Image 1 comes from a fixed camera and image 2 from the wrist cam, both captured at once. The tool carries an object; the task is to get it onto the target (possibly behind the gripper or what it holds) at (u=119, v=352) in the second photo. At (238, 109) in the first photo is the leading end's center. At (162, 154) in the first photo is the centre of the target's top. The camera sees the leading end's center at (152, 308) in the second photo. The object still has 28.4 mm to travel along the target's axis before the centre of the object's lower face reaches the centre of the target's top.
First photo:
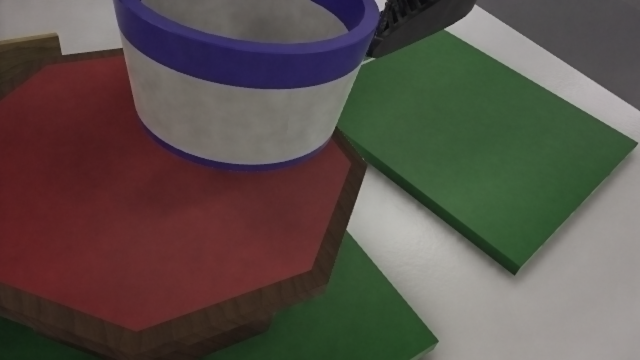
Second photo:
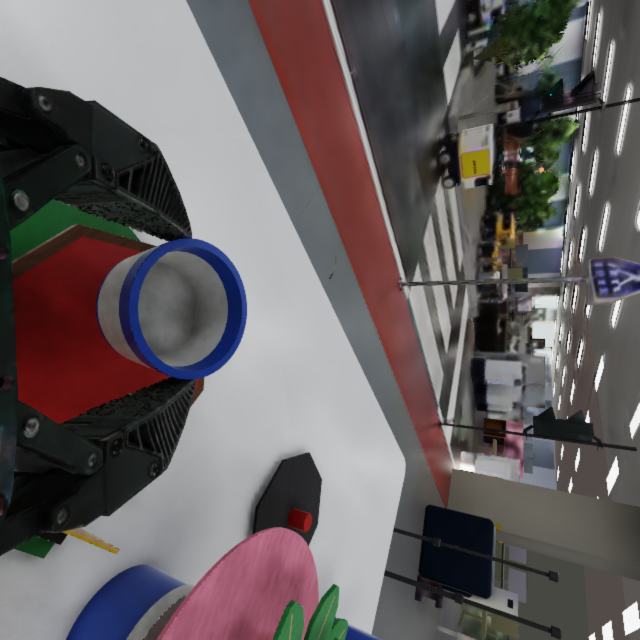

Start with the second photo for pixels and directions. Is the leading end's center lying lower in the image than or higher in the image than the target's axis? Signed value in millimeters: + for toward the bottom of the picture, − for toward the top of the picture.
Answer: -25.7
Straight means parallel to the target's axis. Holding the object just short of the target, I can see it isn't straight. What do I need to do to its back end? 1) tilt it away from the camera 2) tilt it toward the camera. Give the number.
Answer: 1
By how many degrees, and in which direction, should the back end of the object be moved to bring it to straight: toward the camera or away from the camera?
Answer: 4°, away from the camera
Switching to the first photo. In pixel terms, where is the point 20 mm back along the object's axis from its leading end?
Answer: (244, 49)
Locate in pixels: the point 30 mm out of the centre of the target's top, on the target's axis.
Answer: (158, 82)
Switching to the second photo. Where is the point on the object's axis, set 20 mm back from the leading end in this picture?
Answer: (174, 309)
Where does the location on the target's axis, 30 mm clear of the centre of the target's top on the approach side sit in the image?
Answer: (152, 355)
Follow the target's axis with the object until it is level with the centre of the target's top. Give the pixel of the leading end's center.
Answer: (120, 308)
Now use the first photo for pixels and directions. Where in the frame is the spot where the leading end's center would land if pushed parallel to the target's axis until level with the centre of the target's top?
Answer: (233, 175)
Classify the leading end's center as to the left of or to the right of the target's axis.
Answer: Right
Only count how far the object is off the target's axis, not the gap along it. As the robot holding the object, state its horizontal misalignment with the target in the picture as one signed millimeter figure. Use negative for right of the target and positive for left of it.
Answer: -23.9 mm
